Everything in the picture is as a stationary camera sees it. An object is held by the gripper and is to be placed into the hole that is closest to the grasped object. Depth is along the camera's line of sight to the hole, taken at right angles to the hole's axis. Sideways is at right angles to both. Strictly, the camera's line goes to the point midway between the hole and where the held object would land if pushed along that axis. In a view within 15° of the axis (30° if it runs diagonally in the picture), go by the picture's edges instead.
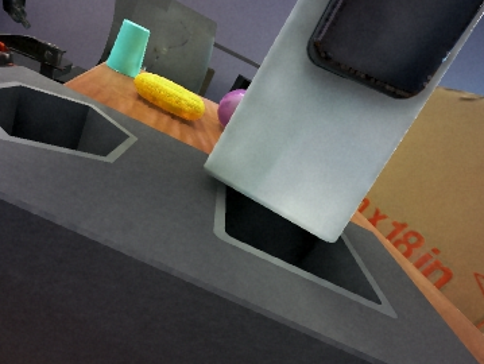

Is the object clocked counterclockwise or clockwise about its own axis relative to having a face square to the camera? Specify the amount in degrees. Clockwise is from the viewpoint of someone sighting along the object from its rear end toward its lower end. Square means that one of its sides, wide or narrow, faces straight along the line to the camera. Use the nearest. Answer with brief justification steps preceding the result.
Across its lower end, its midline runs from (219, 159) to (329, 220)
Square to the camera, that would run from (219, 158) to (329, 221)
So it's rolled about 2° counterclockwise
=> counterclockwise, 2 deg

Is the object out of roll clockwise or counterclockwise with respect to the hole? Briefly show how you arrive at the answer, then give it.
Across its lower end, its midline runs from (219, 159) to (329, 220)
Matched to the hole, that would run from (216, 163) to (326, 213)
So it's rolled about 16° clockwise
=> clockwise

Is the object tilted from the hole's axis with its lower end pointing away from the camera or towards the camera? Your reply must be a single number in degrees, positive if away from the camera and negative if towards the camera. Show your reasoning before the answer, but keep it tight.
If it were straight, the object would be seen about 73° from end-on
It's seen about 74° from end-on
Its rear end leans 74 - 73 = 1° away from the camera, so its lower end points towards the camera
=> -1

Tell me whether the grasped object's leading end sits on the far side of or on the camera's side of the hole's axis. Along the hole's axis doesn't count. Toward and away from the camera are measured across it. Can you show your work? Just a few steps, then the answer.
Lower end at (272, 188), hole at (289, 225)
Gap along the axis ≈ 2.4 mm
Pushed straight in, it lands at (267, 195)
Its miss has a component of 13.7 px away from the camera
Scale that way ≈ 1.25 px/mm
Offset = 13.7 / 1.25 = 11.0 mm
=> far side

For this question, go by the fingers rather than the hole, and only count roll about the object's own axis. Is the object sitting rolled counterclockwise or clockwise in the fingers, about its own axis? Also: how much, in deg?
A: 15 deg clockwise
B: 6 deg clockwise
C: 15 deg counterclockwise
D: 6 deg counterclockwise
A
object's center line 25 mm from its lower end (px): (322, 106)
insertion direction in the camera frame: [-0.41, 0.82, 0.40]
